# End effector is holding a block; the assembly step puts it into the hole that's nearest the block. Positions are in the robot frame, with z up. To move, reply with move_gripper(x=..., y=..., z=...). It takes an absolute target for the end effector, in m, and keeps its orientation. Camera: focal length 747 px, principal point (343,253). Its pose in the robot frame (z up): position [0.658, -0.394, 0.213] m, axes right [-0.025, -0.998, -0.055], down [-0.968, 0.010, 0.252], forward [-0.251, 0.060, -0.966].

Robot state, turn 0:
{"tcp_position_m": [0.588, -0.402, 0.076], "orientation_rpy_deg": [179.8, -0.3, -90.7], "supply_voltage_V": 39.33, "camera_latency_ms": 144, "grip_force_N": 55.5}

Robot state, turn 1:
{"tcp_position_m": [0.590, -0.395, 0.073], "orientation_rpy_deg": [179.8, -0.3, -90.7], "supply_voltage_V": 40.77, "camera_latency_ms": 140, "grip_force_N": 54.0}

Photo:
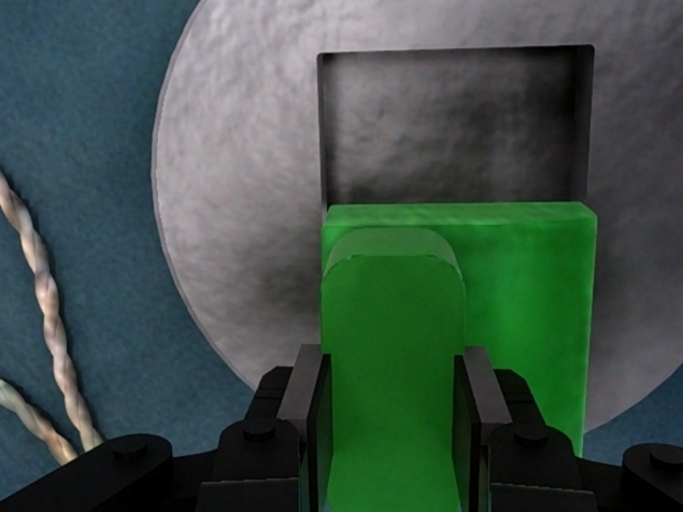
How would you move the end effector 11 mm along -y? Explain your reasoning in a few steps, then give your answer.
Now at [0.590, -0.395, 0.073]
Move by [0.000, -0.011, 0.000]
x: 0.590 + 0.000 = 0.590
y: -0.395 - 0.011 = -0.406
z: 0.073 + 0.000 = 0.073
Answer: move_gripper(x=0.590, y=-0.406, z=0.073)
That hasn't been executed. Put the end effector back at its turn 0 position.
move_gripper(x=0.588, y=-0.402, z=0.076)
